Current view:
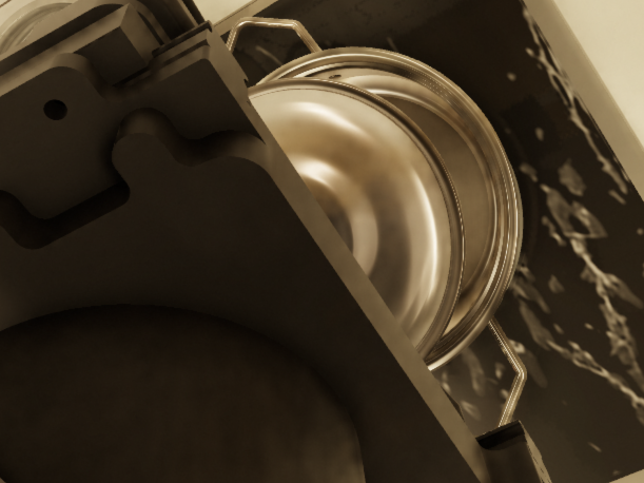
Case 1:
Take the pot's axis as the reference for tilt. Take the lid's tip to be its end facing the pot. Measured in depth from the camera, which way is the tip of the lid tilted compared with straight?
Away from the camera
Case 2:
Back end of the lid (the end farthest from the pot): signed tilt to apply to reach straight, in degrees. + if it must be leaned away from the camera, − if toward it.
7°
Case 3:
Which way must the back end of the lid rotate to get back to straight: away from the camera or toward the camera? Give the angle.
Away from the camera, 7°
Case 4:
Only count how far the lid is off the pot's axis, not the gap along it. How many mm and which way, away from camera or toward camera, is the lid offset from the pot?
9.0 mm away from the camera.
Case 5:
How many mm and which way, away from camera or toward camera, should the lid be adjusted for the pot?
9.0 mm toward the camera.
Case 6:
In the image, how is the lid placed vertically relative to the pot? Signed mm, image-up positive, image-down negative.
-5.3 mm
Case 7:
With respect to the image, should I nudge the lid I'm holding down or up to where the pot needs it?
up
